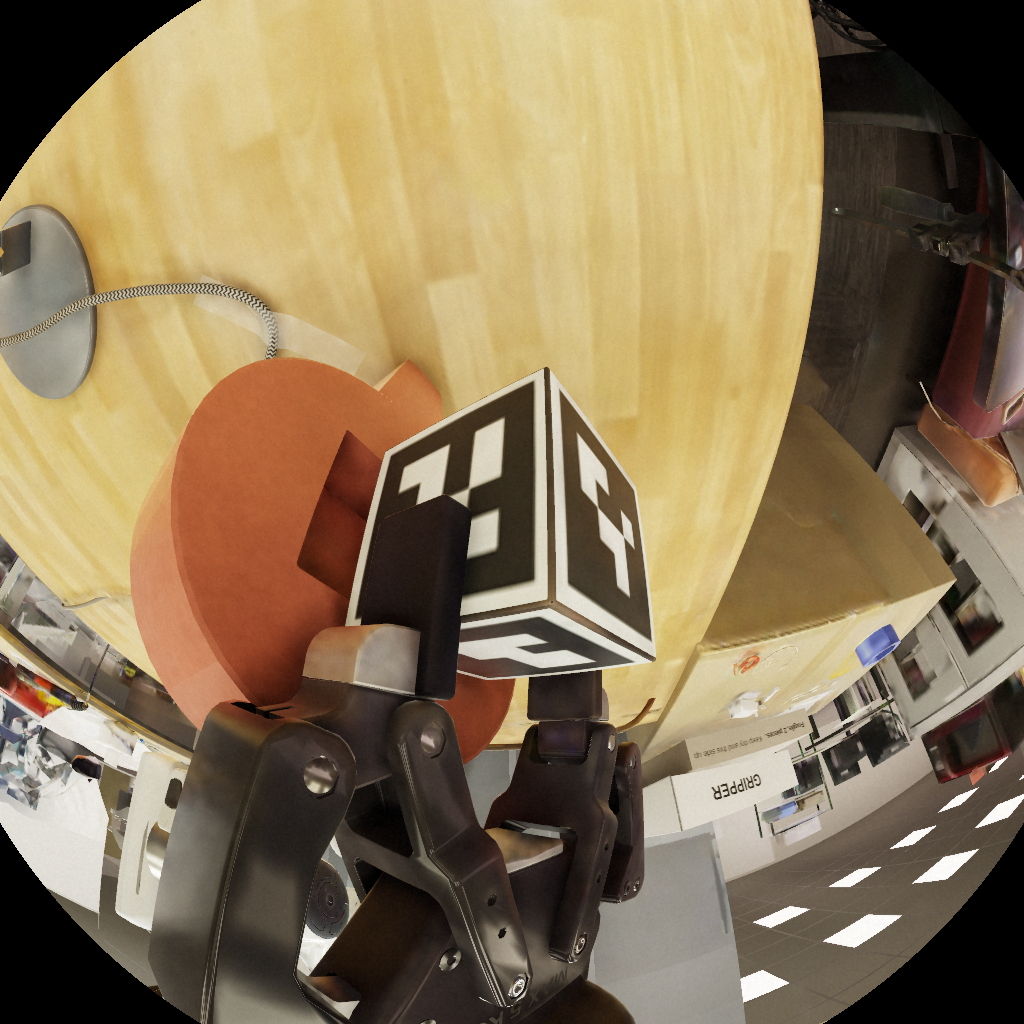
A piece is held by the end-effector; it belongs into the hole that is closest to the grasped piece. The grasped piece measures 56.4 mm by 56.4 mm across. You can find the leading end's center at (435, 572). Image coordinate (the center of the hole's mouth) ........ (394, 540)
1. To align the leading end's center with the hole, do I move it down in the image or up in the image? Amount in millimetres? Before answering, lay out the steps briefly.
Leading end at (435, 572), hole at (394, 540)
Gap along the axis ≈ 8.2 mm
Pushed straight in, it lands at (415, 582)
Its miss has a component of 46.9 px down in the image
Scale that way ≈ 3.19 px/mm
Offset = 46.9 / 3.19 = 14.7 mm
Answer: up, 14.7 mm
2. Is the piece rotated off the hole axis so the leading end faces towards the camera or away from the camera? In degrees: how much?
away, 11 degrees
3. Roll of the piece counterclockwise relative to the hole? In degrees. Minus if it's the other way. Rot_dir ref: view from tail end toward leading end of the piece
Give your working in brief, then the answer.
Across its leading end, its midline runs from (424, 664) to (446, 495)
Matched to the hole, that would run from (414, 660) to (453, 502)
So it's rolled about 8° counterclockwise
Answer: 8
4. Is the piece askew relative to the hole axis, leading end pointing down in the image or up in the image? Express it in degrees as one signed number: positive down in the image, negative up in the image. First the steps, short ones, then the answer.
Leading end at (435, 572)
50 mm back along its center line: (586, 530)
If it were straight, that would be at (582, 497)
The difference has a component of 27.8 px down in the image
At about 3.98 px/mm, that's 27.8 / 3.98 = 7.0 mm
Its tail end leans asin(7.0 / 50) = 8° that way, so its leading end points up in the image
Answer: -8
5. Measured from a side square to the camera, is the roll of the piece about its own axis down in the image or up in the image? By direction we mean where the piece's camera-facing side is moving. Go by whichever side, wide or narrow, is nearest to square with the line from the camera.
up
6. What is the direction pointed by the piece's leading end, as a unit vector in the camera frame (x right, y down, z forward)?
[-0.82, 0.28, 0.50]
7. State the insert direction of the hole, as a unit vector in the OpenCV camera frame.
[-0.83, 0.45, 0.33]
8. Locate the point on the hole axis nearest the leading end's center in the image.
(413, 529)
